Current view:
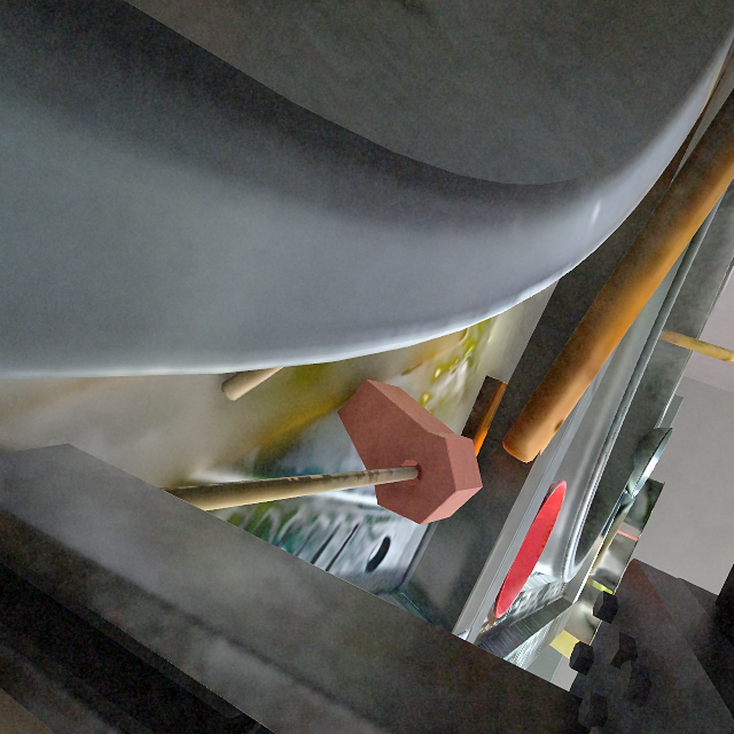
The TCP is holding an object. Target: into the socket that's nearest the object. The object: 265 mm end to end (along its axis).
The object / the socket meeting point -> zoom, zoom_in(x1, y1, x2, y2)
zoom_in(360, 400, 480, 520)
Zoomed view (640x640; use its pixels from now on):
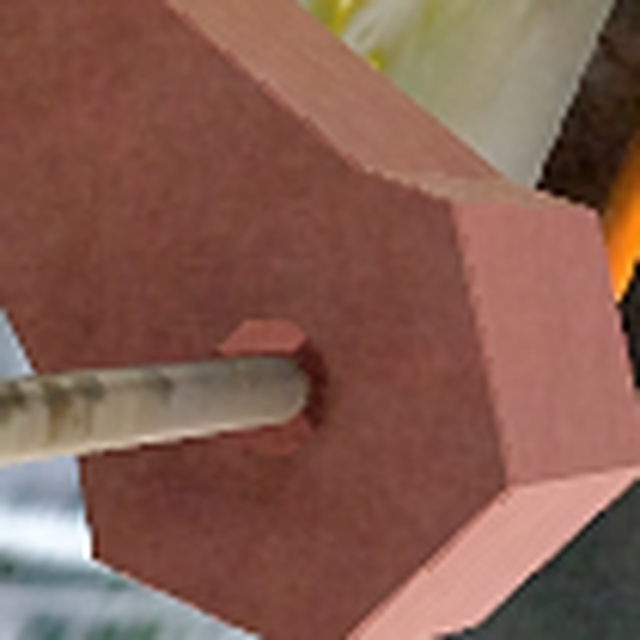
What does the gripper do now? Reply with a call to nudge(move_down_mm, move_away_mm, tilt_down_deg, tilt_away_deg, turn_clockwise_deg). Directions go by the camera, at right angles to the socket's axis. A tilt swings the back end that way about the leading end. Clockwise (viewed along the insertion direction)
nudge(-0.1, 1.6, -1, -1, 0)
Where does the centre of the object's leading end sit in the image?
(284, 387)
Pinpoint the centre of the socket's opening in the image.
(267, 387)
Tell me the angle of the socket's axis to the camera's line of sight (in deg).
26 degrees
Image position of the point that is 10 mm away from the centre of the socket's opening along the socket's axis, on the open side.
(205, 391)
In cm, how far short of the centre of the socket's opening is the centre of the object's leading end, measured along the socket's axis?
0.1 cm
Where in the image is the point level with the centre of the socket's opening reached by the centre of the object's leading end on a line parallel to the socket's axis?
(287, 387)
